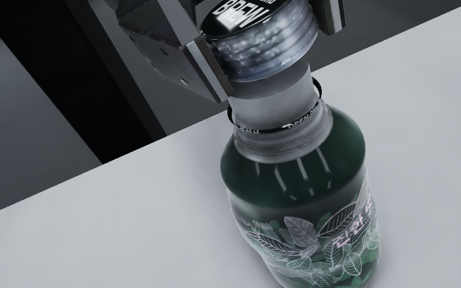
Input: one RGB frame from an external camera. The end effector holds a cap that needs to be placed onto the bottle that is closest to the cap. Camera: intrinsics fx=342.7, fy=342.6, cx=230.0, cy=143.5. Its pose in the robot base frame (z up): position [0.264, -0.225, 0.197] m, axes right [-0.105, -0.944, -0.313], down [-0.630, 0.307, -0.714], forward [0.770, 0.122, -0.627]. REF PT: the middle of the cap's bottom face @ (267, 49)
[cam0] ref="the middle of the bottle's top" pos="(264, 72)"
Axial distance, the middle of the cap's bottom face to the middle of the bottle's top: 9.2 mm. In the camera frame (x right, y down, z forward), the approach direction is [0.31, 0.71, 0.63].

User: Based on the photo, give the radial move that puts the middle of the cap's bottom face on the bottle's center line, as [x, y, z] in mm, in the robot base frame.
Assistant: [1.5, 3.2, 0.0]
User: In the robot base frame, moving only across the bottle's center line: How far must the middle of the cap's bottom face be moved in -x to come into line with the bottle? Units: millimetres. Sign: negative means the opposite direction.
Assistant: -1.5
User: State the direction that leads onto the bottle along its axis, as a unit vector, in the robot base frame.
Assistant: [0.00, 0.00, -1.00]
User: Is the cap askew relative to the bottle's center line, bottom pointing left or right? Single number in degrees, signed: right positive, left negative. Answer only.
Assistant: 8
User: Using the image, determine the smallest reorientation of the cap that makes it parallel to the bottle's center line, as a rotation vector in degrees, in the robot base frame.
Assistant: [8, 1, 0]
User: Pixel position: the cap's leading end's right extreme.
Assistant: (317, 25)
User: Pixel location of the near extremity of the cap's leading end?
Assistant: (275, 76)
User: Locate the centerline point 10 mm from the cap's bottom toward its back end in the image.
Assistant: (256, 25)
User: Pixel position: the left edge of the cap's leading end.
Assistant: (220, 71)
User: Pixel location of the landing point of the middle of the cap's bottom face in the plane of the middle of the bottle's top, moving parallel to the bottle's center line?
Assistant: (273, 71)
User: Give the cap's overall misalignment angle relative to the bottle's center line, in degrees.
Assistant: 8
